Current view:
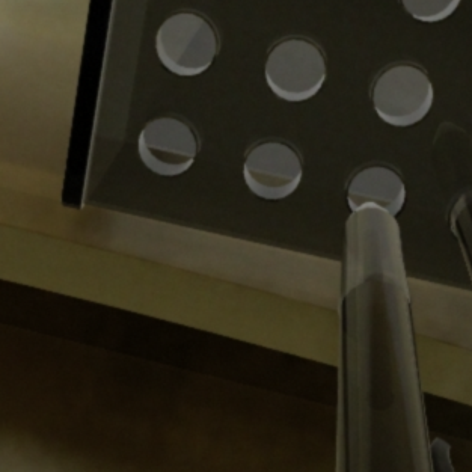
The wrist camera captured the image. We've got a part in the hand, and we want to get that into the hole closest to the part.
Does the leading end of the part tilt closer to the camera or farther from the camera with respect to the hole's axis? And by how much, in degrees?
1° farther

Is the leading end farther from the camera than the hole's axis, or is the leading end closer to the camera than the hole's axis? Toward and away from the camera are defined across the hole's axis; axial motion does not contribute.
farther

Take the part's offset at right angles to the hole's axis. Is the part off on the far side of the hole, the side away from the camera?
Yes

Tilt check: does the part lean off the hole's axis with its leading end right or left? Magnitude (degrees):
1° right

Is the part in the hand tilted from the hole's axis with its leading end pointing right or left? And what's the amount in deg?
1° right
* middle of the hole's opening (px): (376, 195)
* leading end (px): (369, 210)
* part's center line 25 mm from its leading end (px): (371, 250)
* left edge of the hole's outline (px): (348, 200)
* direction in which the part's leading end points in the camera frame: [0.05, -0.43, 0.90]
